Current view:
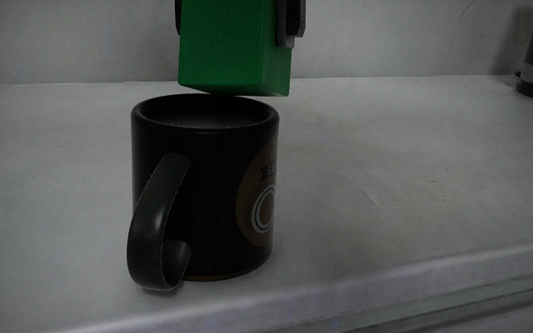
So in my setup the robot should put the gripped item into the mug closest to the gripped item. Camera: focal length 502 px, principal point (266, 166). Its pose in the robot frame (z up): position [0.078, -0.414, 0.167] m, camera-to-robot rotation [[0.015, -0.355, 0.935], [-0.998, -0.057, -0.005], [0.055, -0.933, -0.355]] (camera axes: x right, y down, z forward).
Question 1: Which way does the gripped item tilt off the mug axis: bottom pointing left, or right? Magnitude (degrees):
left, 2 deg

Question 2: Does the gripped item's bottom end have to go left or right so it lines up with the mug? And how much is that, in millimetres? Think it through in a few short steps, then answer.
Bottom at (235, 91), mug at (206, 108)
Gap along the axis ≈ 12.3 mm
Pushed straight in, it lands at (235, 112)
Its miss has a component of 28.7 px right
Scale that way ≈ 1.7 px/mm
Offset = 28.7 / 1.7 = 16.9 mm
Answer: left, 16.9 mm

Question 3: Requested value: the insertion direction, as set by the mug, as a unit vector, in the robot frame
[0.00, 0.00, -1.00]

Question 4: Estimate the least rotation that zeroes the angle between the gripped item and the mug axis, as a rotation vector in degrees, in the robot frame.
[0, -19, 0]

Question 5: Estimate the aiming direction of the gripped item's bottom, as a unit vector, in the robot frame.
[-0.32, 0.00, -0.95]

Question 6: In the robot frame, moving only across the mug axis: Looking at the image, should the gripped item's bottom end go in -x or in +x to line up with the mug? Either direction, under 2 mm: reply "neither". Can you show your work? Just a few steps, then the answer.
Move right ≈ -16.8 mm, along [0.09, -1.00, 0.00]
Move away from the camera ≈ 5.1 mm, along [1.00, 0.09, 0.00]
x: -16.8 × 0.09 + 5.1 × 1.0 = 3.6 mm
Answer: +x

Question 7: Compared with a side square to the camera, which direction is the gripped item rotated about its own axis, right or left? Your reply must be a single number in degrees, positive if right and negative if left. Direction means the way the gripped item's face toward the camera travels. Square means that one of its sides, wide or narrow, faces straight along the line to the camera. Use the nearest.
-24

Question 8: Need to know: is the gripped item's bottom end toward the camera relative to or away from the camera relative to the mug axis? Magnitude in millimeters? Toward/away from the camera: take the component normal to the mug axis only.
Can't tell exactly from this view: somewhere between 9.0 mm toward and 1.0 mm away. A closer look or another angle would help.

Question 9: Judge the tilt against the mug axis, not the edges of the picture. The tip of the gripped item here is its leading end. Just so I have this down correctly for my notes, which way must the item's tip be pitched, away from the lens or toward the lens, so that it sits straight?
Away
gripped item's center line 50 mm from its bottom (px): (240, 4)
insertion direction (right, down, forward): [-0.06, 0.93, 0.36]
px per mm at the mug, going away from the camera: 0.4
